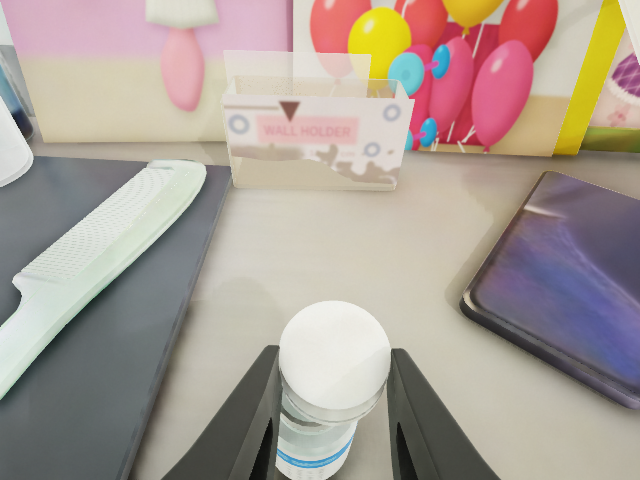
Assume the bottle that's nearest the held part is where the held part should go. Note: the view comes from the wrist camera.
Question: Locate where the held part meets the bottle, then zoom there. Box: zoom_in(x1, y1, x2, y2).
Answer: zoom_in(270, 250, 450, 430)
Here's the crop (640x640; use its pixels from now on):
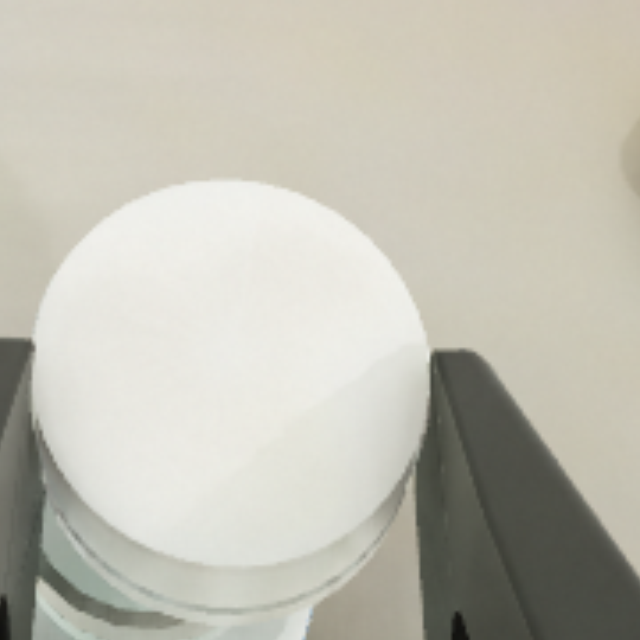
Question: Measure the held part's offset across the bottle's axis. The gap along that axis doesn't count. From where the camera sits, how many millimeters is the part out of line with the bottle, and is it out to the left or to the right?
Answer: 5.2 mm, to the right
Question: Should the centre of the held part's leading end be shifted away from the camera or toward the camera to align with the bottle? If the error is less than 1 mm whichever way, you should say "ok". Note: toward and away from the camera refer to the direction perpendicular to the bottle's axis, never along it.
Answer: toward
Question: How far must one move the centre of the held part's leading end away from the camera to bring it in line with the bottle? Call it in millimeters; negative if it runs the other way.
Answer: -1.7
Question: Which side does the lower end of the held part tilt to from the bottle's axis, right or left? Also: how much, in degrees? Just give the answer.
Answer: 0.8 degrees right
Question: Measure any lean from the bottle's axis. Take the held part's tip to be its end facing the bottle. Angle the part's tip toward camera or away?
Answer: toward
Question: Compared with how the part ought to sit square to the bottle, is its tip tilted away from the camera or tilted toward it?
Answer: Away from the camera
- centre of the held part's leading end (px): (223, 418)
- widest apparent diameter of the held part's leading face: 381 px
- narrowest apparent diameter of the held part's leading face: 370 px
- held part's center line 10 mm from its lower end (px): (228, 364)
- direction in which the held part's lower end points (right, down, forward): [-0.01, 0.64, 0.77]
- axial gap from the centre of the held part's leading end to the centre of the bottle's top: 7.9 mm
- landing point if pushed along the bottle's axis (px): (217, 468)
